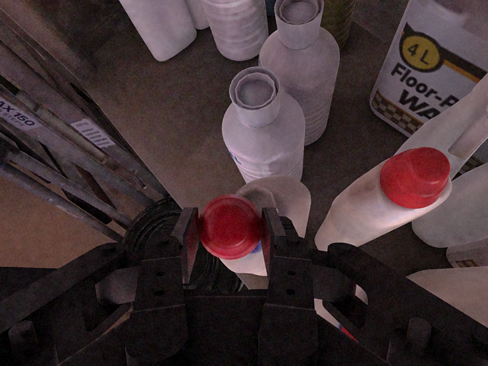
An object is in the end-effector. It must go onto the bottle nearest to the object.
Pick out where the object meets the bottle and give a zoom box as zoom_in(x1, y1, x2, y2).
zoom_in(150, 150, 310, 310)
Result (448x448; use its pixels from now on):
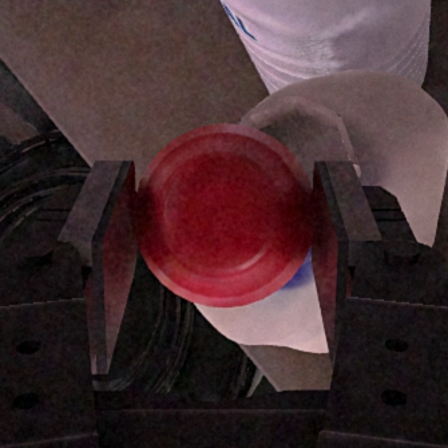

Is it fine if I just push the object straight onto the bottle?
Not yet. Tilt the object's rear end 10 degrees left and 9 degrees up in the image, pivoting on its leading end. Move the object 10.7 mm right and 13.5 mm up in the image. Then push it straight on.

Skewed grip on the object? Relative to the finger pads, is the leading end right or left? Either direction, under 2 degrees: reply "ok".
ok

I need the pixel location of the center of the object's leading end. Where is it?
[224, 214]

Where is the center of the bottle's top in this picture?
[288, 158]

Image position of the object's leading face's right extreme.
[315, 212]

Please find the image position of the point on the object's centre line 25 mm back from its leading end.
[220, 214]

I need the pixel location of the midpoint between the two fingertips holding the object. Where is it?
[223, 221]

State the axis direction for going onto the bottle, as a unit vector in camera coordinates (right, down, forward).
[0.16, 0.29, 0.94]

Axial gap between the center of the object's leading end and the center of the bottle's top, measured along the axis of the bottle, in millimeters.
Can't tell exactly when looking along the axis: about 0 to 17 mm. A look from the side would settle it.

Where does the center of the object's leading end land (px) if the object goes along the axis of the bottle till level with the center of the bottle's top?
[237, 224]
